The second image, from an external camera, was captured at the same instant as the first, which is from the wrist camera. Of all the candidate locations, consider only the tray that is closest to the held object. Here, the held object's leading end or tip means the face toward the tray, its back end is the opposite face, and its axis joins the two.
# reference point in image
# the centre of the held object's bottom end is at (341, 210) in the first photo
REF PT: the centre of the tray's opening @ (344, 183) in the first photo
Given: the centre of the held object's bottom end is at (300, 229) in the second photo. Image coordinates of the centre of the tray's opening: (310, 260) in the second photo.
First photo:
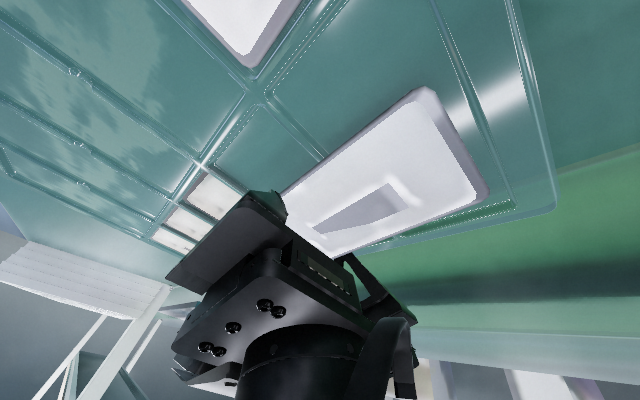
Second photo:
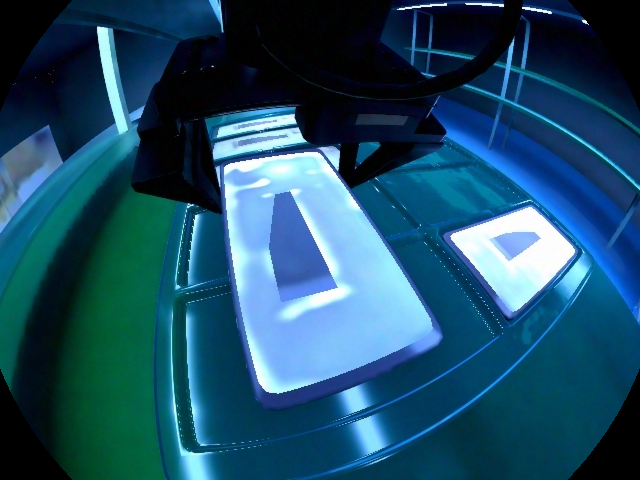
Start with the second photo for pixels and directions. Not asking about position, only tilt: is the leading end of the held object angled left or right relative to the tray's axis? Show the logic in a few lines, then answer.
Leading end at (300, 229)
10 mm back along its center line: (300, 216)
If it were straight, that would be at (298, 215)
The difference has a component of 1.6 px right
At about 1.86 px/mm, that's 1.6 / 1.86 = 0.9 mm
Its back end leans asin(0.9 / 10) = 5° that way, so its leading end points left
Final answer: left

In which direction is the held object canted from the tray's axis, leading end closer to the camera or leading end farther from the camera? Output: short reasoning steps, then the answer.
If it were straight, the held object would be seen about 49° from end-on
It's seen about 44° from end-on
Its back end leans 49 - 44 = 5° closer to the camera, so its leading end points farther from the camera
Final answer: farther

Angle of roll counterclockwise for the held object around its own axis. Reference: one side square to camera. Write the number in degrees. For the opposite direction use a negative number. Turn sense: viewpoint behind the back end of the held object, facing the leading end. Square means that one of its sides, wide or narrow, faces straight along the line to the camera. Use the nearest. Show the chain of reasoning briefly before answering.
Across its leading end, its midline runs from (225, 244) to (365, 216)
Square to the camera, that would run from (227, 227) to (372, 231)
So it's rolled about 18° counterclockwise
Final answer: 18

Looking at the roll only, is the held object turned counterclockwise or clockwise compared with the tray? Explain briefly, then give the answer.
Across its leading end, its midline runs from (225, 244) to (365, 216)
Matched to the tray, that would run from (225, 243) to (366, 217)
So it's rolled about 2° counterclockwise
Final answer: counterclockwise
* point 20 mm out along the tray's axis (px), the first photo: (341, 200)
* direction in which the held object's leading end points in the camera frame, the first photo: [0.16, -0.65, 0.74]
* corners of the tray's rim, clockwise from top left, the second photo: (191, 207), (366, 172), (501, 335), (189, 450)
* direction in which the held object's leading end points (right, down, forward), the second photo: [-0.08, 0.66, 0.75]
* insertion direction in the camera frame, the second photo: [0.01, 0.72, 0.69]
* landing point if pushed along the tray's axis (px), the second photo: (303, 259)
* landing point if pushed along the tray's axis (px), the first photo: (345, 188)

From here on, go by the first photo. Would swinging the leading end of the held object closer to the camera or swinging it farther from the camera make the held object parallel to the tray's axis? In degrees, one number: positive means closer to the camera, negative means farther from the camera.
7

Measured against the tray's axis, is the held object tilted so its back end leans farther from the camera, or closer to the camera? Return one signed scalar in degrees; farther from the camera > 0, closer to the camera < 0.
-7
